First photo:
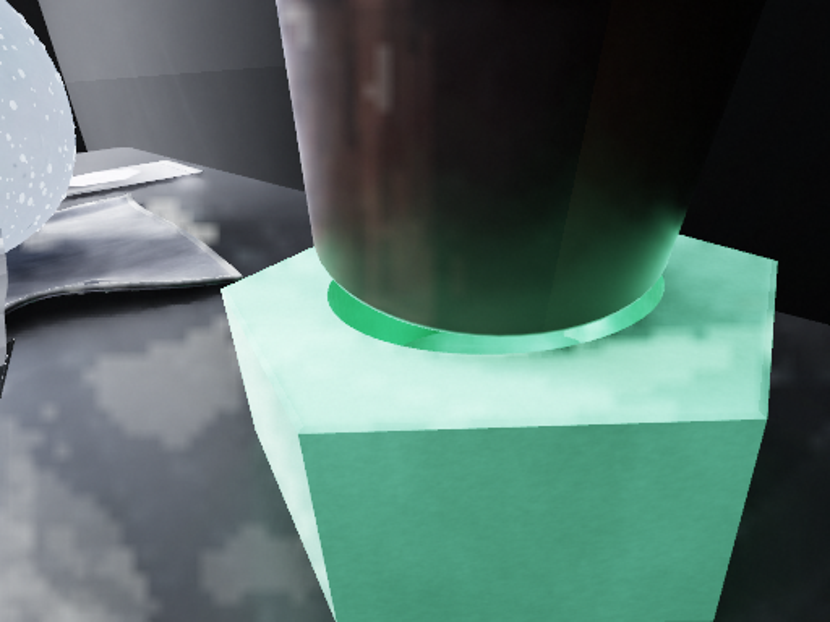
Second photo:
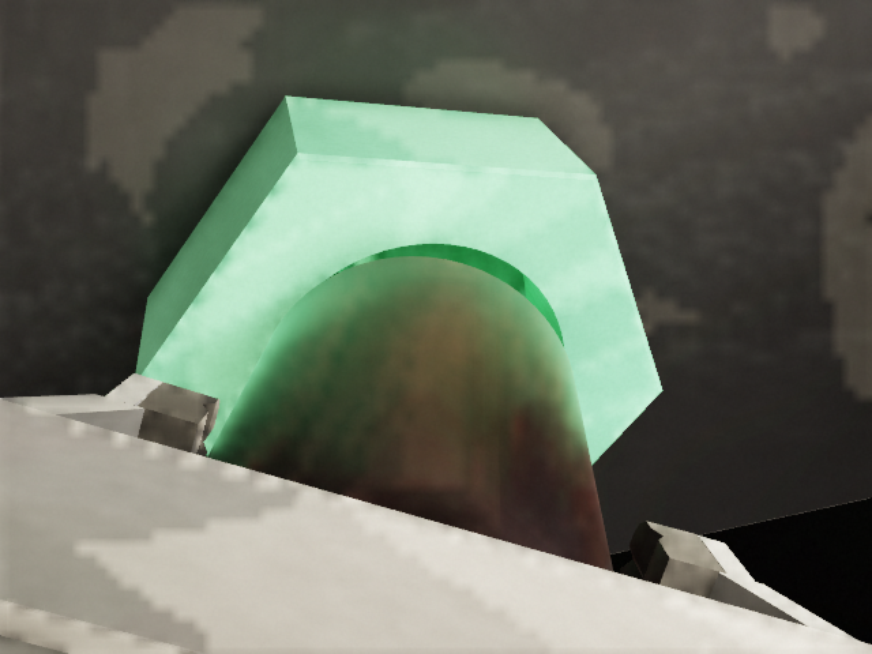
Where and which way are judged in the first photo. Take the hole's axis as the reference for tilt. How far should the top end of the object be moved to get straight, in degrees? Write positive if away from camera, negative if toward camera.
+15°

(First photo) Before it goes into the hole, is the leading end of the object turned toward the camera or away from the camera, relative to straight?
away

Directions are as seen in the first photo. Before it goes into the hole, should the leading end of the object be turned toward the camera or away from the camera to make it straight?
toward

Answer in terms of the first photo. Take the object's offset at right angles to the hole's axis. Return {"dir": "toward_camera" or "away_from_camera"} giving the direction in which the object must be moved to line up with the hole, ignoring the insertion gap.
{"dir": "away_from_camera"}

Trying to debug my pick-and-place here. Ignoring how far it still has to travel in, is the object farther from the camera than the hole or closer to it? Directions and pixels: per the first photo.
Closer

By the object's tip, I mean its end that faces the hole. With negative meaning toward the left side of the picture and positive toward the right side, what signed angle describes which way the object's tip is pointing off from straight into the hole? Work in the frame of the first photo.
-5°

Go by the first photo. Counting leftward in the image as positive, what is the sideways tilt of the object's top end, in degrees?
-5°
